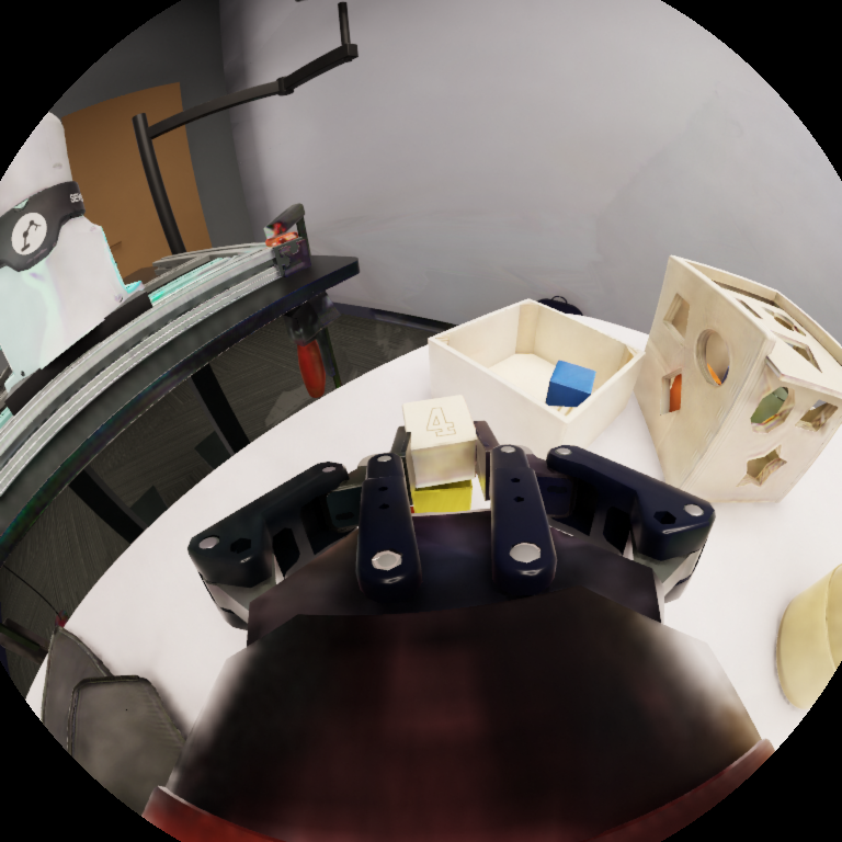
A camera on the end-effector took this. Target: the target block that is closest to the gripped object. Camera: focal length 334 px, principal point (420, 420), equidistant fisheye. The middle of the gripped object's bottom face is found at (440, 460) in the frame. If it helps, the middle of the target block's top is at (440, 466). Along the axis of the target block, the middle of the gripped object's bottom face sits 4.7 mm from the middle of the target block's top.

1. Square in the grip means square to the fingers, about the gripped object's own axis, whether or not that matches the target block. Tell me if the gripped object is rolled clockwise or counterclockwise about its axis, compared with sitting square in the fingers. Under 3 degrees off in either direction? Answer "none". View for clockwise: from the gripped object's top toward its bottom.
Counterclockwise

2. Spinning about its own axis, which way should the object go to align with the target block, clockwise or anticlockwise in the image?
It should go clockwise.

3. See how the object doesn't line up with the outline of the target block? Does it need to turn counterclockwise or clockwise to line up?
clockwise

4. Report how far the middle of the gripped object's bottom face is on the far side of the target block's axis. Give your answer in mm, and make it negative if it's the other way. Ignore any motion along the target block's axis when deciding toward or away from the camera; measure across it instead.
-0.2

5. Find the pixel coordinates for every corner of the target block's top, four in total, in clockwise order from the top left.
(410, 446), (465, 442), (473, 488), (410, 492)

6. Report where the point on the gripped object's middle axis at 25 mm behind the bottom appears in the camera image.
(438, 425)

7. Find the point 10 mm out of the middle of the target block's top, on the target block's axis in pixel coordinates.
(439, 453)

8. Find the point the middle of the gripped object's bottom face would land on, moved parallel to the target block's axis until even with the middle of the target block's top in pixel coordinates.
(441, 466)

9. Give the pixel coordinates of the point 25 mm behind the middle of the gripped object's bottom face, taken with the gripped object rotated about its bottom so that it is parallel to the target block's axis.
(439, 424)
